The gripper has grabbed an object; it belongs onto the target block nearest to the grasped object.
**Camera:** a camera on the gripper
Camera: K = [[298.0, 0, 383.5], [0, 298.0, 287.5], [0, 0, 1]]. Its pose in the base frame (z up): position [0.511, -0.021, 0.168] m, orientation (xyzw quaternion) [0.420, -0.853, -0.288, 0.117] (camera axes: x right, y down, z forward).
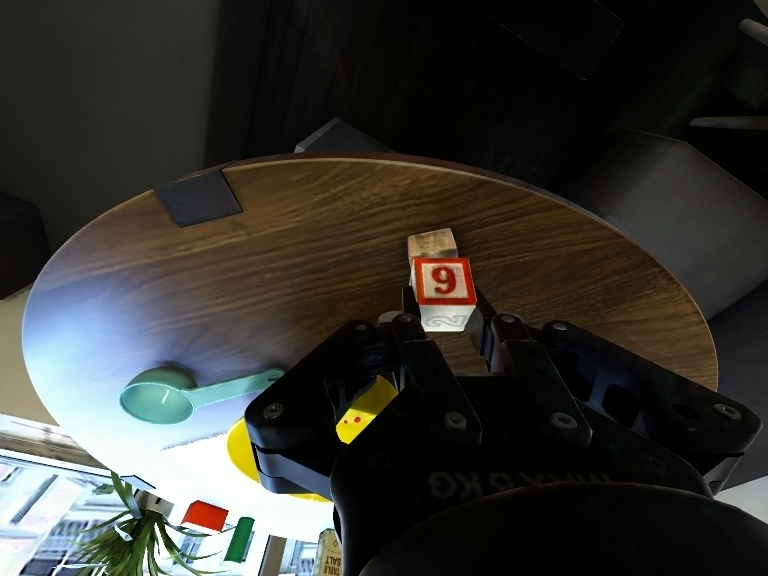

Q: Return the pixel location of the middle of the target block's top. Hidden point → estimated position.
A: [435, 272]
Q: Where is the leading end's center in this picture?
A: [436, 273]
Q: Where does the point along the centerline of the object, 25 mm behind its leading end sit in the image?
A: [440, 312]
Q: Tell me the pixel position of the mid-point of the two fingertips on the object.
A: [437, 301]
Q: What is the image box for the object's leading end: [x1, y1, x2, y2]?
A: [408, 256, 468, 288]
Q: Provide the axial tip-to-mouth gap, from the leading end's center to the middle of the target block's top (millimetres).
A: 7 mm
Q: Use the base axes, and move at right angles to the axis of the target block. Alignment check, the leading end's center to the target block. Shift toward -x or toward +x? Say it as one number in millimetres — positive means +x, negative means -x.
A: -4
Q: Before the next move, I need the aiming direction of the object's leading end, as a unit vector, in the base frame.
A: [0.31, -0.19, -0.93]
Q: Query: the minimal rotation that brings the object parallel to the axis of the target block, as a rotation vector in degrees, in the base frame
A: [11, 18, 0]
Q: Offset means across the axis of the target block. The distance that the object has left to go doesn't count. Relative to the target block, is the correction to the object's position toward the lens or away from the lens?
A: Away from the lens
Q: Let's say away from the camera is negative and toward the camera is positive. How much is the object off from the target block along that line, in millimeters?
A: +4 mm
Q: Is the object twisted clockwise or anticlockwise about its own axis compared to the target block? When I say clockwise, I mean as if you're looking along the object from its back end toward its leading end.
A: clockwise
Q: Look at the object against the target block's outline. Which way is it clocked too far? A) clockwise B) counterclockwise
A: A
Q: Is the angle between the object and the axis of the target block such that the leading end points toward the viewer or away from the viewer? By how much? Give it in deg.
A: toward, 21.2°
